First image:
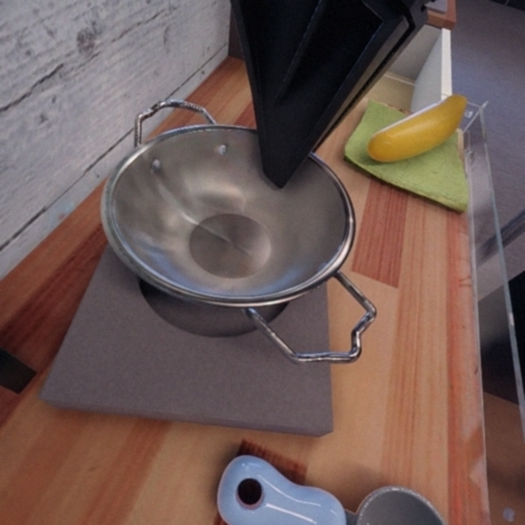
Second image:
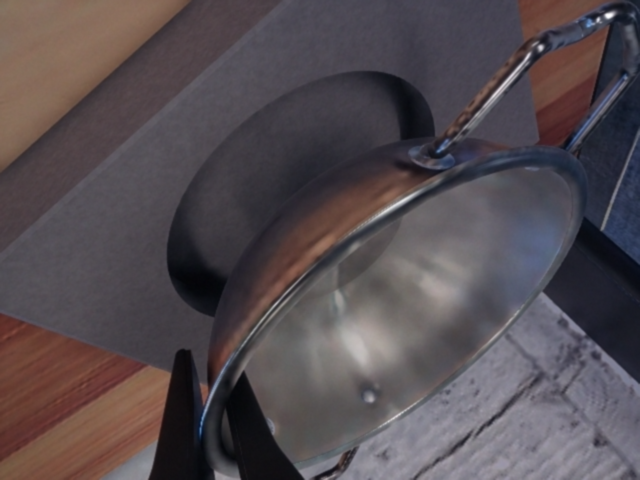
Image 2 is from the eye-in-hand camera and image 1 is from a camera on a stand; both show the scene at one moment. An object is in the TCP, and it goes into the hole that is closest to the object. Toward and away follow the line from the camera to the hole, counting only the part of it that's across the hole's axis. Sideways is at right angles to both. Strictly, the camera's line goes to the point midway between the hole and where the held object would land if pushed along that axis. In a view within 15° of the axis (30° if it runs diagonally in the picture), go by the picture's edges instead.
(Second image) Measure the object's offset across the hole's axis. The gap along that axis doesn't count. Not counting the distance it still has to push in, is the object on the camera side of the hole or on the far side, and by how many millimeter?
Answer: On the camera side, 3.9 mm.
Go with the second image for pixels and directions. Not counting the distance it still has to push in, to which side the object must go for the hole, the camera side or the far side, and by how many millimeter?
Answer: To the far side, 3.9 mm.
